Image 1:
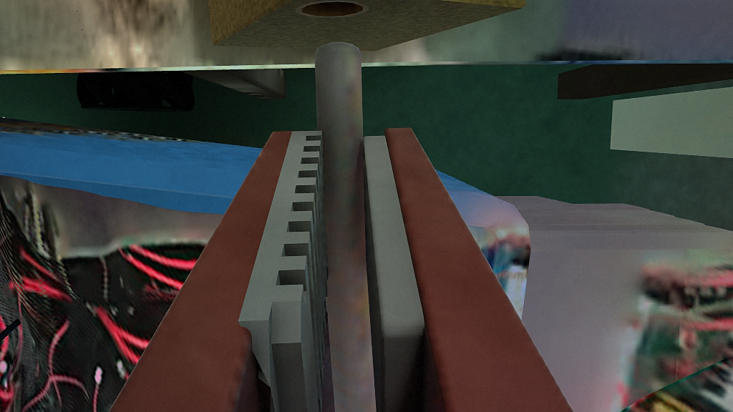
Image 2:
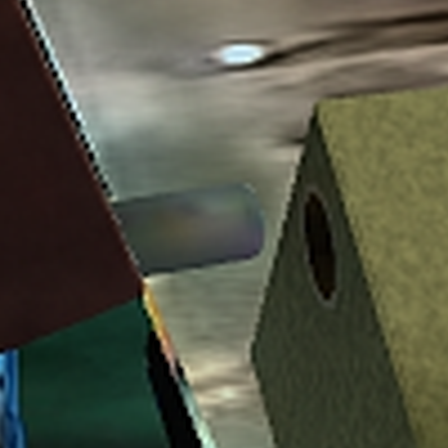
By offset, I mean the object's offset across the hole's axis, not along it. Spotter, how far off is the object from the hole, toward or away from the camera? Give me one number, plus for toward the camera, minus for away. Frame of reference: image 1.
+4 mm
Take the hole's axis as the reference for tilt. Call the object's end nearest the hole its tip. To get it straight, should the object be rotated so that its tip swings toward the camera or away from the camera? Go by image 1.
Away from the camera
